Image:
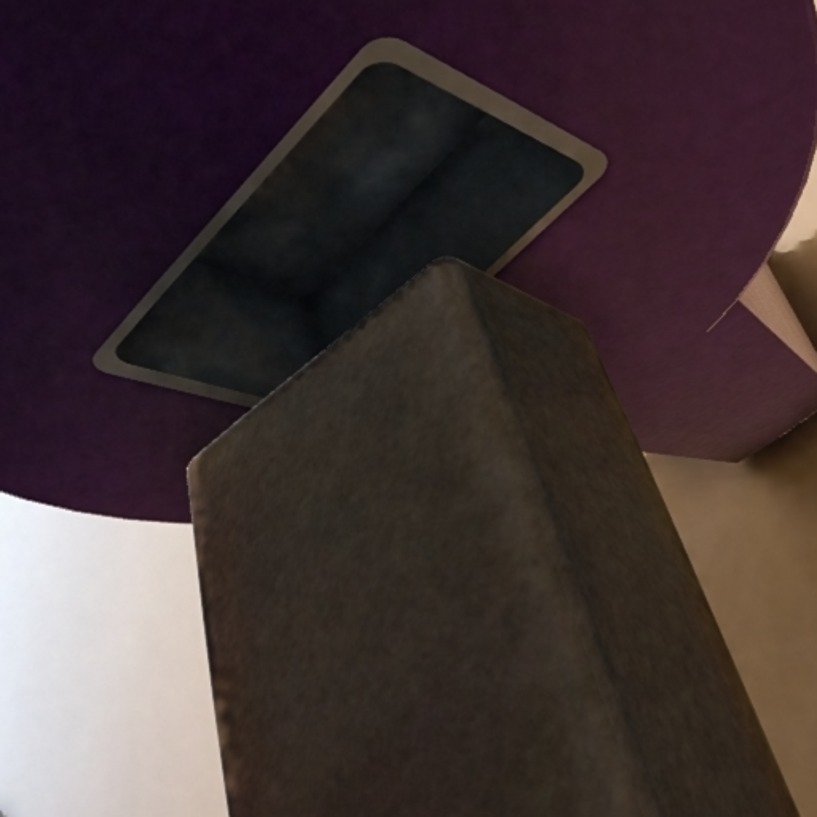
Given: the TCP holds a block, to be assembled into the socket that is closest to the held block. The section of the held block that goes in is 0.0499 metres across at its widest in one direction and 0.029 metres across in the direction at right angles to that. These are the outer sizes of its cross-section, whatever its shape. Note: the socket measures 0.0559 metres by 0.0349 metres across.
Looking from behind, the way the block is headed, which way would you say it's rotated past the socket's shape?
Clockwise.

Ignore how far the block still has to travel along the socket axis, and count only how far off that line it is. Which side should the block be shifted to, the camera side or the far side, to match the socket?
The camera side, 14.6 mm.
